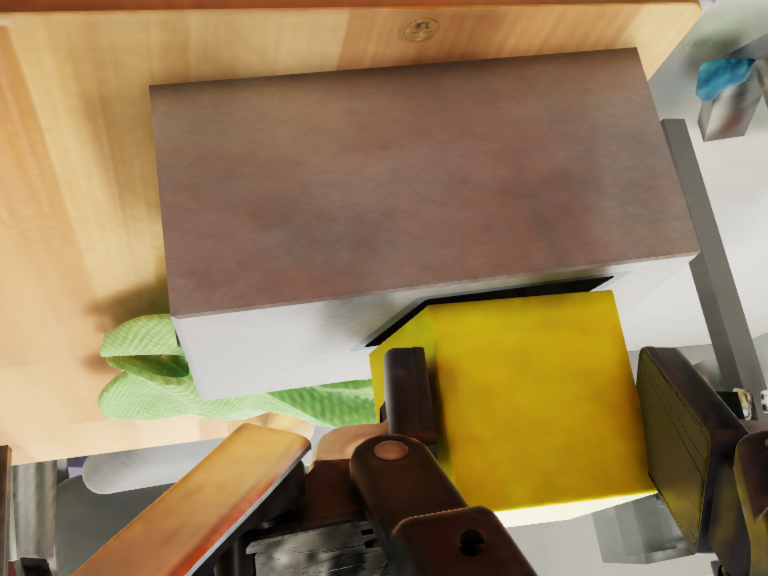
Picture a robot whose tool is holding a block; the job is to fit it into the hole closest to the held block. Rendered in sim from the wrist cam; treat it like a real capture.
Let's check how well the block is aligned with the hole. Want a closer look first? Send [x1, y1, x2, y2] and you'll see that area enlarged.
[210, 116, 670, 576]
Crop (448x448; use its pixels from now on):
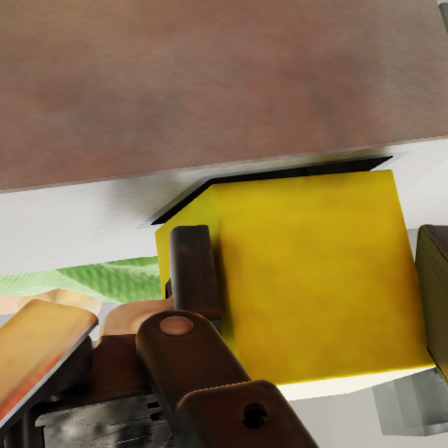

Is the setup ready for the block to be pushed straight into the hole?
Not yet. Swing the block's back end 3.6° away from the camera, pivoting on its leading end. Move the block 2 mm away from the camera. Then push it straight in.

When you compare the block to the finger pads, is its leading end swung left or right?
left

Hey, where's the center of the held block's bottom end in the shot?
(267, 201)

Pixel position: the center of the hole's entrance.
(266, 192)

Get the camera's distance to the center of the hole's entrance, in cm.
18.7 cm

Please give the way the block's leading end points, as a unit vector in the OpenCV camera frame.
[-0.13, -0.92, 0.38]

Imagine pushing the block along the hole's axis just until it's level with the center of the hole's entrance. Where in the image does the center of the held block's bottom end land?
(265, 190)

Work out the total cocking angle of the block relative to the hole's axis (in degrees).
3.9°
